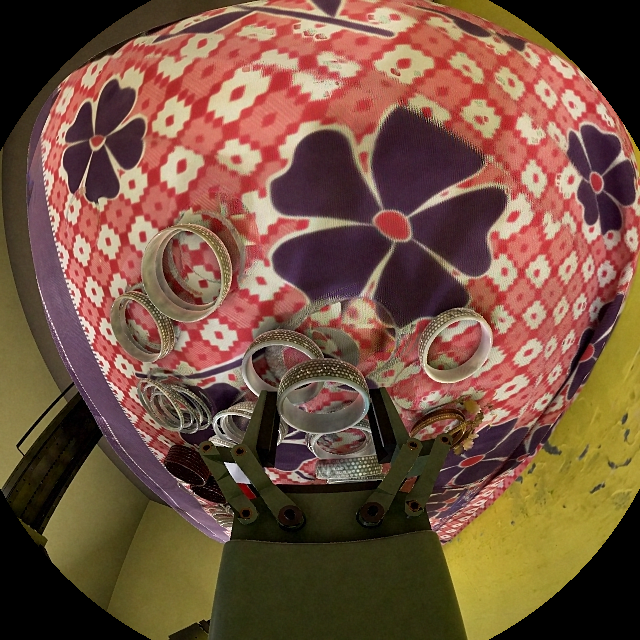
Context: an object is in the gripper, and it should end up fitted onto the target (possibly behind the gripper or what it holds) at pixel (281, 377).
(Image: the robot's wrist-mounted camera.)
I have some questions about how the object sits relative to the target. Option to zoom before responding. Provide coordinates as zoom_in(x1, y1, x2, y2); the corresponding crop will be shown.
zoom_in(240, 270, 480, 510)
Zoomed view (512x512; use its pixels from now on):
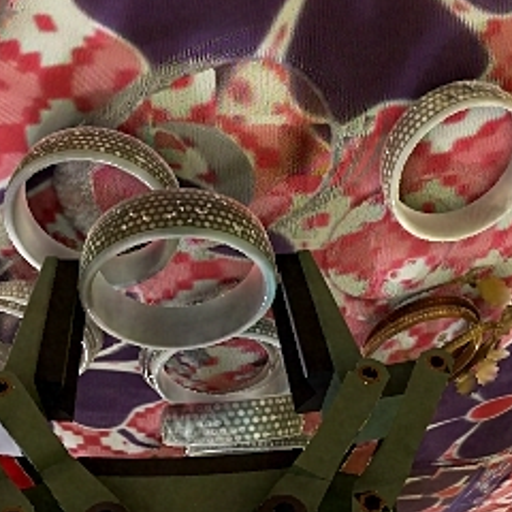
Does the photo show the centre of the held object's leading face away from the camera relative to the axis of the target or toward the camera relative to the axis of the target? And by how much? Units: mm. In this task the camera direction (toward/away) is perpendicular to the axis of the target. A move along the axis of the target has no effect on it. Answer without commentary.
1.4 mm away
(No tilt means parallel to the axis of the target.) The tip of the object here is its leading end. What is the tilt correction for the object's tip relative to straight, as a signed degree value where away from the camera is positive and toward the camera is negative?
+5°
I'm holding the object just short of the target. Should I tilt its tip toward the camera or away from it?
Away from the camera.
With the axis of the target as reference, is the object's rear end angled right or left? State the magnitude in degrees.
5° right
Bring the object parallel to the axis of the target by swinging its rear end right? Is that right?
no
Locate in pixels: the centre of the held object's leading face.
(176, 256)
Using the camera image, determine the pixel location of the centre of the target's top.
(89, 228)
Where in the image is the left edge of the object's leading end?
(82, 246)
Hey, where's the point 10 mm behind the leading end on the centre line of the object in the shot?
(177, 278)
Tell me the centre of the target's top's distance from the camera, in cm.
19.0 cm
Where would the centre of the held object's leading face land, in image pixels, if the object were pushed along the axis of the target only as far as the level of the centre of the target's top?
(177, 245)
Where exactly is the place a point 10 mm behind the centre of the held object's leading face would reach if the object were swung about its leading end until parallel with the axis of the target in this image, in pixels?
(175, 276)
